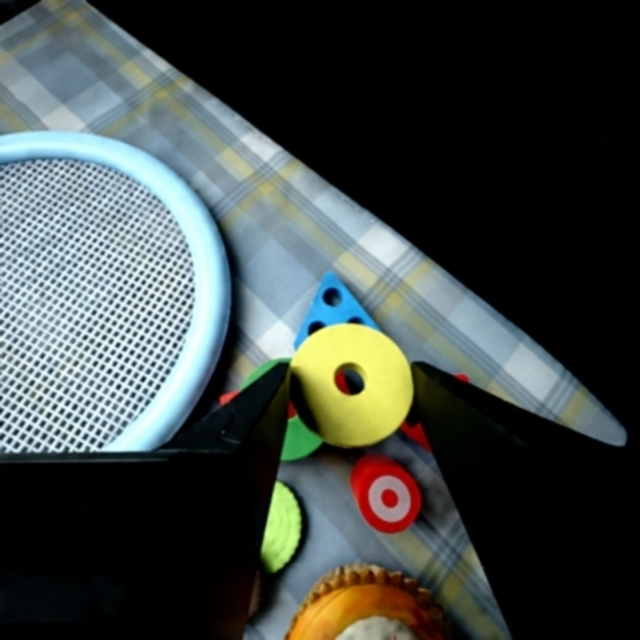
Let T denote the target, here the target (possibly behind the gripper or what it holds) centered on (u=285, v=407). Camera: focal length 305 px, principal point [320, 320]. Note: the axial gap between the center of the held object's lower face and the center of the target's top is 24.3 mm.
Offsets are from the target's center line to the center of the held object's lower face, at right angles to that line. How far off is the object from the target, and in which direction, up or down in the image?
9 mm up
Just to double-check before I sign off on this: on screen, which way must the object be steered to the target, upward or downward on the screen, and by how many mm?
Downward, 9 mm
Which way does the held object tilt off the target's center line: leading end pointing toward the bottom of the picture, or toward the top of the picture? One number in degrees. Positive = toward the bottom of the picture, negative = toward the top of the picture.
14
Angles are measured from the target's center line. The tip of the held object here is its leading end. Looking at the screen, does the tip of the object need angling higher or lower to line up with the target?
Higher
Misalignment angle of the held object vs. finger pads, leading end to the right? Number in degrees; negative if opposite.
0
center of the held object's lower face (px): [348, 384]
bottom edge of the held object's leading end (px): [352, 448]
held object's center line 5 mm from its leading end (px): [350, 380]
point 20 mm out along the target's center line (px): [281, 408]
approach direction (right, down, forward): [-0.02, 0.25, 0.97]
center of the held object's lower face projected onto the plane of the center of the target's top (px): [342, 387]
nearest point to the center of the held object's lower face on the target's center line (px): [280, 408]
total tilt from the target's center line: 14°
